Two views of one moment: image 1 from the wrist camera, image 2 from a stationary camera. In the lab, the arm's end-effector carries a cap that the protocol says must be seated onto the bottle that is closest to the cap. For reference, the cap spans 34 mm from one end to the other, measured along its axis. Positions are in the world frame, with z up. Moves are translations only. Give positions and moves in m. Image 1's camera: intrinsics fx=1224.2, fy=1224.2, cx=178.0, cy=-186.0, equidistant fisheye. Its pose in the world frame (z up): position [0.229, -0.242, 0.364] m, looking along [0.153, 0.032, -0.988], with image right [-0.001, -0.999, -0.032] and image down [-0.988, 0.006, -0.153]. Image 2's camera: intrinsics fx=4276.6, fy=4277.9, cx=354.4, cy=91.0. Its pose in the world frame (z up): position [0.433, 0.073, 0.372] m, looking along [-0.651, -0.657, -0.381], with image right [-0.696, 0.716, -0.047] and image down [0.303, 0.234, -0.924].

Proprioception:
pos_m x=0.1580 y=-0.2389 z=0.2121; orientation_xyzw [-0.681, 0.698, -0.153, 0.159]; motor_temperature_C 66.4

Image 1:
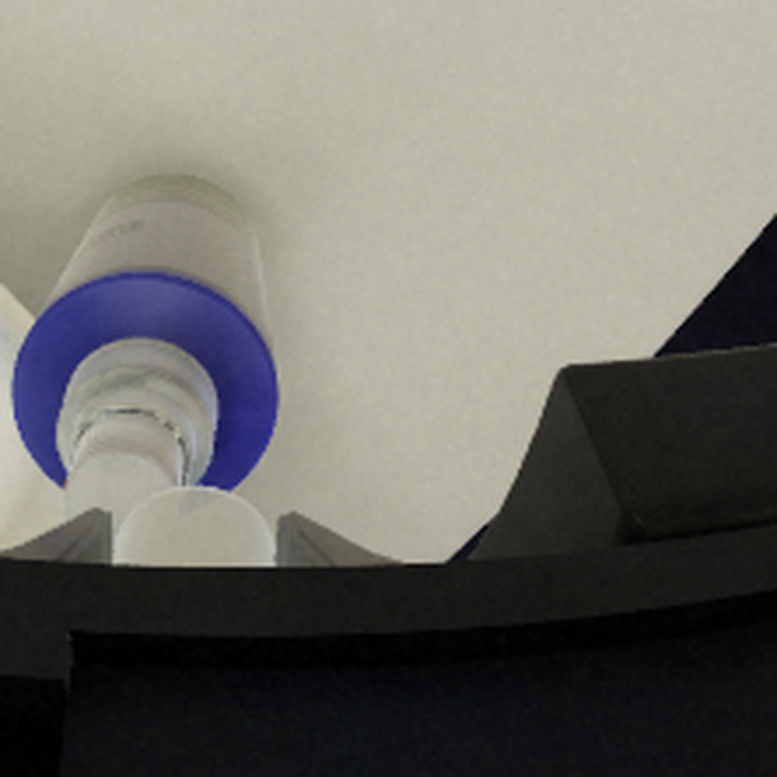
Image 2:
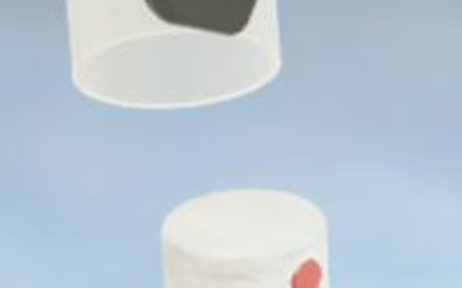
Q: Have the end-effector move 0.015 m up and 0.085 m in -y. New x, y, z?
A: x=0.1580 y=-0.3239 z=0.2271

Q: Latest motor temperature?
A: 66.4 C

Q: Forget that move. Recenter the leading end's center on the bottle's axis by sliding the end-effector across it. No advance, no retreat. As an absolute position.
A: x=0.1602 y=-0.2277 z=0.2121
